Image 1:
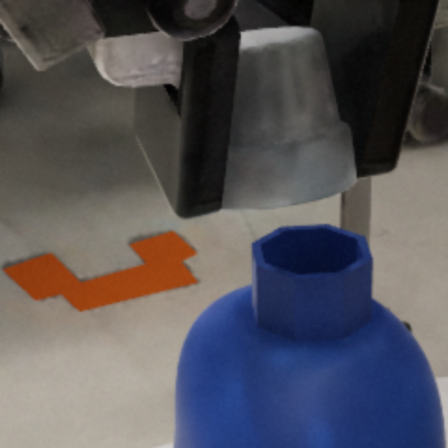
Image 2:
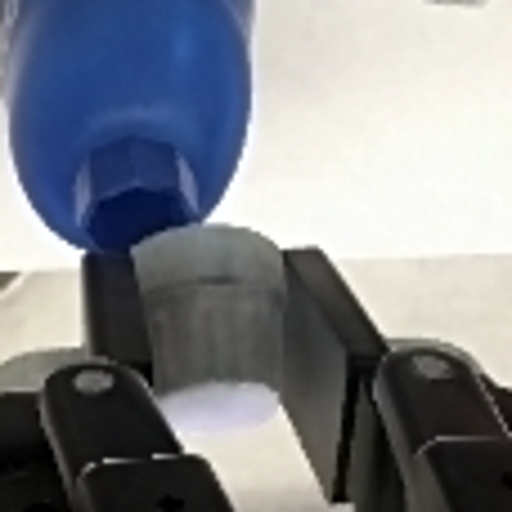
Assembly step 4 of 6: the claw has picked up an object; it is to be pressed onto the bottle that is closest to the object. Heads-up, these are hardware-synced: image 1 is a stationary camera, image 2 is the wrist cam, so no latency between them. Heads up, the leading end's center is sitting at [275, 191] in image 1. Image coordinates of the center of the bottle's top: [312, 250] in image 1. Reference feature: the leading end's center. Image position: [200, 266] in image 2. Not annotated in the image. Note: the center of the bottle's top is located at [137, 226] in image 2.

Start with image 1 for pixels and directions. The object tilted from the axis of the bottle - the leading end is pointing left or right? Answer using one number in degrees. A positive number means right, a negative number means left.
7
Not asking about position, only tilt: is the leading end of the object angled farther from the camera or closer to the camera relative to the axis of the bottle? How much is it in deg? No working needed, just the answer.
Closer, 13°
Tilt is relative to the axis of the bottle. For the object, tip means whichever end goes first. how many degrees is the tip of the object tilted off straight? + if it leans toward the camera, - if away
+13°
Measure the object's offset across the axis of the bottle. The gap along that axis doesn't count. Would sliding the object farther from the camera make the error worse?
No
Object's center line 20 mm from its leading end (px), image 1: [258, 60]
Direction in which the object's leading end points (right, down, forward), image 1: [0.14, 0.96, 0.23]
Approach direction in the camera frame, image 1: [0.02, 0.89, 0.45]
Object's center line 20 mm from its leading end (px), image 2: [213, 388]
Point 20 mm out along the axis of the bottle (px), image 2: [145, 318]
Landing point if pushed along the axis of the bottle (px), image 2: [192, 205]
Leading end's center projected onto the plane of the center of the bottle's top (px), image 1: [275, 272]
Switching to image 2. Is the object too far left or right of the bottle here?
right
